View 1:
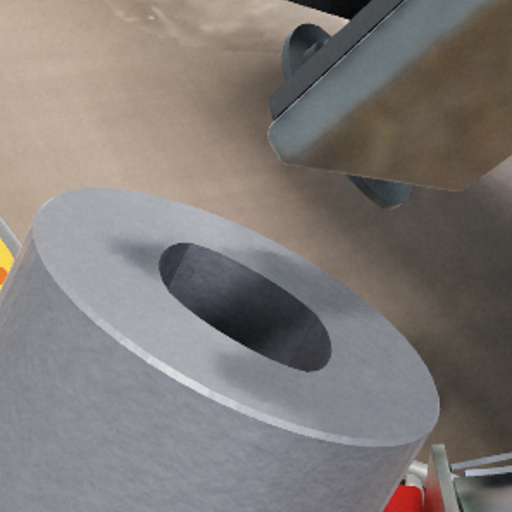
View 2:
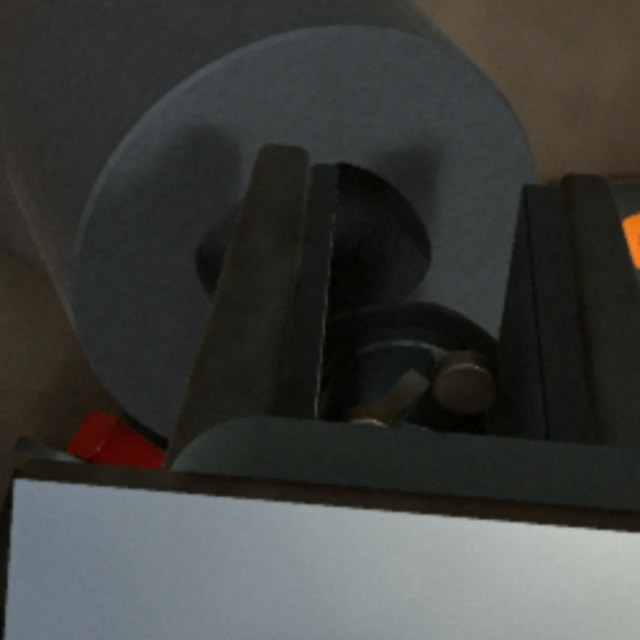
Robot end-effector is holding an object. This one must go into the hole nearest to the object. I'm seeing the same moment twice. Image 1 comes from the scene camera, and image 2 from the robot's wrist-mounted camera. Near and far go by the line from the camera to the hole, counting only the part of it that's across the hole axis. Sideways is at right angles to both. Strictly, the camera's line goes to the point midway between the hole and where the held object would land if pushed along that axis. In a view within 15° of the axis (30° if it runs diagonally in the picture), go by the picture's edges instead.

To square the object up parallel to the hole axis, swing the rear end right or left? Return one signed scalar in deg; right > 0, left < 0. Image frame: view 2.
23
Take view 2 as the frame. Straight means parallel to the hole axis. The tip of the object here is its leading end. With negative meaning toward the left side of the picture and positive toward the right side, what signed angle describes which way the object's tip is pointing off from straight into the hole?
+23°
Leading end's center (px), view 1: x=346, y=116
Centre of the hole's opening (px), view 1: x=246, y=304
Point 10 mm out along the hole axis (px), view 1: x=285, y=230
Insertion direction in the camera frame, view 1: [-0.46, 0.83, 0.32]
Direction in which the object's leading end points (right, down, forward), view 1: [-0.75, 0.51, 0.43]
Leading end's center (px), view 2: x=406, y=391
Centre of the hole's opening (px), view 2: x=317, y=259
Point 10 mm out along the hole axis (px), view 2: x=350, y=308
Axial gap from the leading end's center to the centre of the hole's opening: 24.6 mm
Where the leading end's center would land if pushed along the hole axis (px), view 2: x=318, y=261
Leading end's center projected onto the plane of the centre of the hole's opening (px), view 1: x=246, y=303
